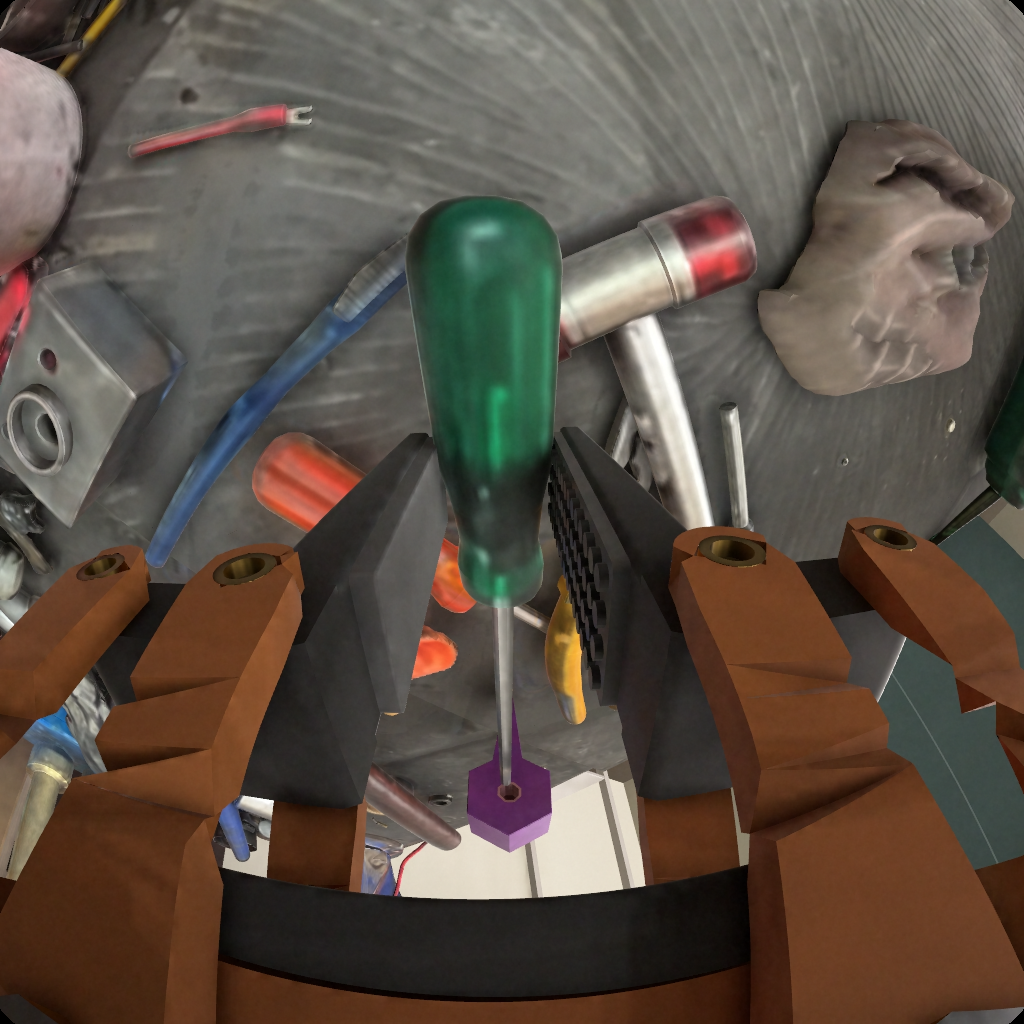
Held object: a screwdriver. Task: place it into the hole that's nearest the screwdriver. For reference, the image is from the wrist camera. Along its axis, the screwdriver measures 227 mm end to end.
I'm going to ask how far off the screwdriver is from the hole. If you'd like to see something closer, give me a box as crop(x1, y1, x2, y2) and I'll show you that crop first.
crop(450, 720, 550, 820)
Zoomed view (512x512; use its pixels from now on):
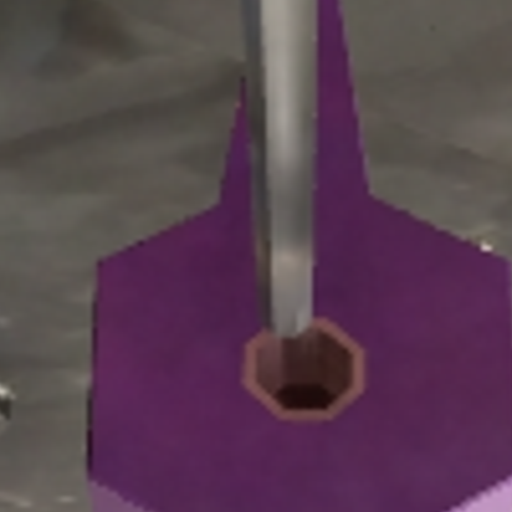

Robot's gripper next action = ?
Move the screwdriver 1.6 mm right and 1.6 mm to the near side. Then slide it straight in.

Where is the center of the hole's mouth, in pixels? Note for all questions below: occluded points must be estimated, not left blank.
x=304, y=368

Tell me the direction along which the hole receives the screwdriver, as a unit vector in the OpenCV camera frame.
[0.00, 0.82, 0.58]

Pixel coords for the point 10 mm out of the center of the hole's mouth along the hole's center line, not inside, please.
x=303, y=328

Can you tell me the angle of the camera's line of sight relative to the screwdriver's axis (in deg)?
22 degrees

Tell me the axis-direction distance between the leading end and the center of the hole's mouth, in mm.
9.5 mm

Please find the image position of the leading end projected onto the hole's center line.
x=303, y=330

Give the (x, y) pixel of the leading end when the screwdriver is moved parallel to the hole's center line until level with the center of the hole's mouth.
x=286, y=354

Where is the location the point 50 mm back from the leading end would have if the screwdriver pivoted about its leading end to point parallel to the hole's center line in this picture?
x=280, y=63

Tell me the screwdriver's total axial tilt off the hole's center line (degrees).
2 degrees
